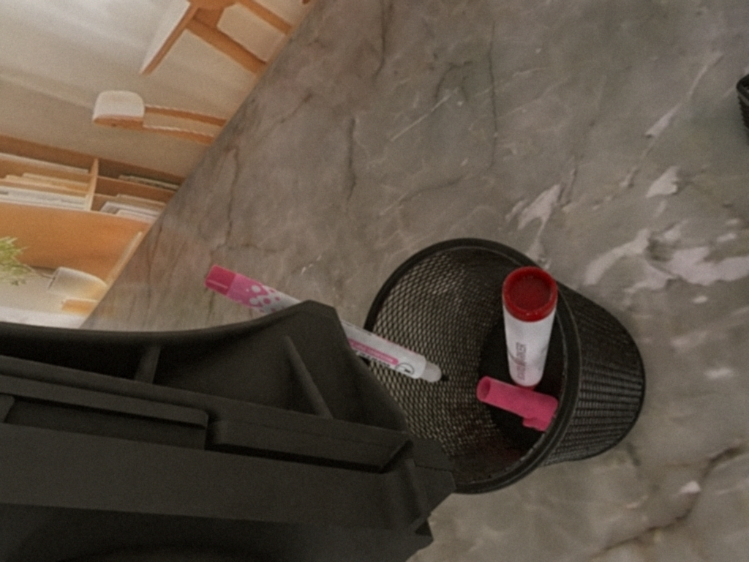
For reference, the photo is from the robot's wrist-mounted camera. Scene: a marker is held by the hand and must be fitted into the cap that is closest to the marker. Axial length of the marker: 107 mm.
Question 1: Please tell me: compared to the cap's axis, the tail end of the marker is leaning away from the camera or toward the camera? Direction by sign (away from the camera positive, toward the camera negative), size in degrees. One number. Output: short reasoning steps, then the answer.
If it were straight, the marker would be seen about 62° from end-on
It's seen about 60° from end-on
Its tail end leans 62 - 60 = 2° toward the camera, so its leading end points away from the camera
Answer: -2
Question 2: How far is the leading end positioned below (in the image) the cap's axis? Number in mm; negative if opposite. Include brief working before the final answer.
Leading end at [449, 380], cap at [483, 388]
Gap along the axis ≈ 17.4 mm
Pushed straight in, it lands at [482, 392]
Its miss has a component of 3.8 px down in the image
Scale that way ≈ 2.3 px/mm
Offset = 3.8 / 2.3 = 1.7 mm
Answer: 1.7
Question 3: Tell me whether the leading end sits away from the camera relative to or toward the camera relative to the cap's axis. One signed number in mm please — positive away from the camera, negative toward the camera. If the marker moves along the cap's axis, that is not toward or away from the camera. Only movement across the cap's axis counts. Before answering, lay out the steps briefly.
Leading end at [449, 380], cap at [483, 388]
Gap along the axis ≈ 17.4 mm
Pushed straight in, it lands at [482, 392]
Its miss has a component of 0.1 px toward the camera
Scale that way ≈ 1.28 px/mm
Offset = 0.1 / 1.28 = 0.1 mm
Answer: -0.1
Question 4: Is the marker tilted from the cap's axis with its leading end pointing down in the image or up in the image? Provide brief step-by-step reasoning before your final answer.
Leading end at [449, 380]
50 mm back along its center line: [346, 335]
If it were straight, that would be at [342, 343]
The difference has a component of 8.8 px up in the image
At about 2.53 px/mm, that's 8.8 / 2.53 = 3.5 mm
Its tail end leans asin(3.5 / 50) = 4° that way, so its leading end points down in the image
Answer: down
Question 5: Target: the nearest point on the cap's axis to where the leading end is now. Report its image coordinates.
[450, 376]
